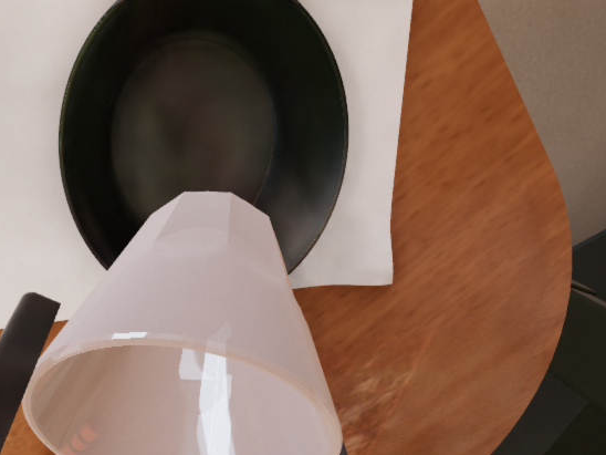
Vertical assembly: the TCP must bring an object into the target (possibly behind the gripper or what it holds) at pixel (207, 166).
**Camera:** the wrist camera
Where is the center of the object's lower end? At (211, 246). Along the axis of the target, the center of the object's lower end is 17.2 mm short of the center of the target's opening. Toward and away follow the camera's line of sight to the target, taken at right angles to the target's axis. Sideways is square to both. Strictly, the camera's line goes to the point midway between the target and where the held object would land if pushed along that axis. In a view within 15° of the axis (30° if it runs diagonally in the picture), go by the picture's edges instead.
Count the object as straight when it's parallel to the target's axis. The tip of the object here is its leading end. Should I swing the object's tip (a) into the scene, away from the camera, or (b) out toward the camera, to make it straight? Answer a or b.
a
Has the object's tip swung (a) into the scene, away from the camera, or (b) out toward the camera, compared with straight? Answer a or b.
b
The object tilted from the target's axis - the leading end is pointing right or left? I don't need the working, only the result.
Right
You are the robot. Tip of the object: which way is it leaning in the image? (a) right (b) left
a
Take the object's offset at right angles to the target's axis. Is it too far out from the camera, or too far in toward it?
Too far out from the camera, 14.5 mm.
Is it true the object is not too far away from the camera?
No
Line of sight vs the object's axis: 39°
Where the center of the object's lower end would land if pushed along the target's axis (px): (202, 226)
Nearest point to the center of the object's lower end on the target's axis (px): (217, 179)
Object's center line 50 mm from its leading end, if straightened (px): (254, 344)
